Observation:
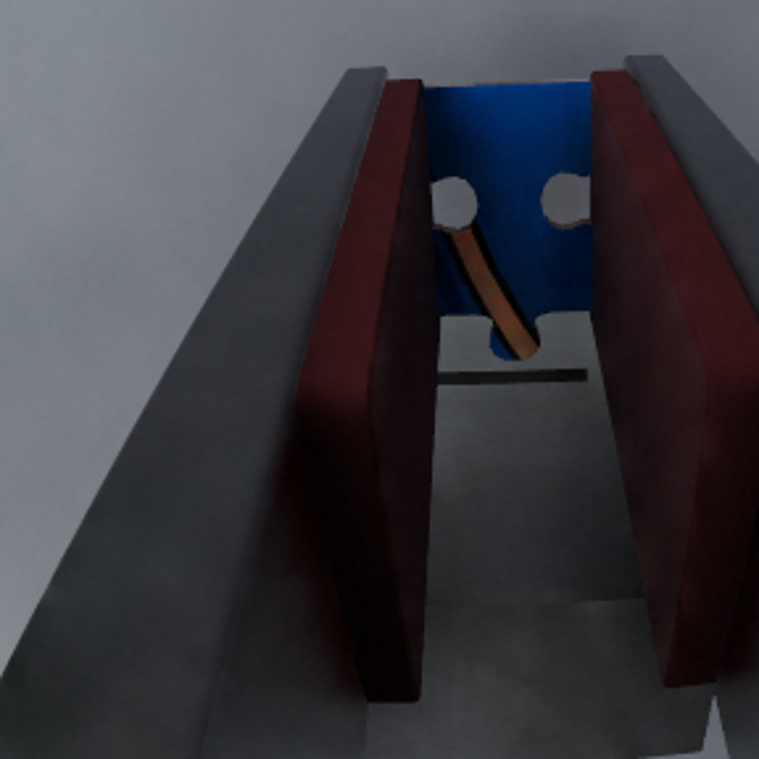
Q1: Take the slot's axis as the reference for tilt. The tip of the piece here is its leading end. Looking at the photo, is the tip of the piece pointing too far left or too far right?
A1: It's pointing too far right.

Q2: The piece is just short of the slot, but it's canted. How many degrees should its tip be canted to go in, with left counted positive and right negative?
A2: +2°

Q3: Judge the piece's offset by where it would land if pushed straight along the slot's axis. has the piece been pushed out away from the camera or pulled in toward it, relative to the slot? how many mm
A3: pulled in toward the camera, 11 mm

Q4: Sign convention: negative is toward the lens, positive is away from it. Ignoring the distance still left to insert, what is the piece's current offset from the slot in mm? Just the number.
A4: -11

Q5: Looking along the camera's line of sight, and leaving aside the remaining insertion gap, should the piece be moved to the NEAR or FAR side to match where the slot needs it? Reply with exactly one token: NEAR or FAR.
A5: FAR
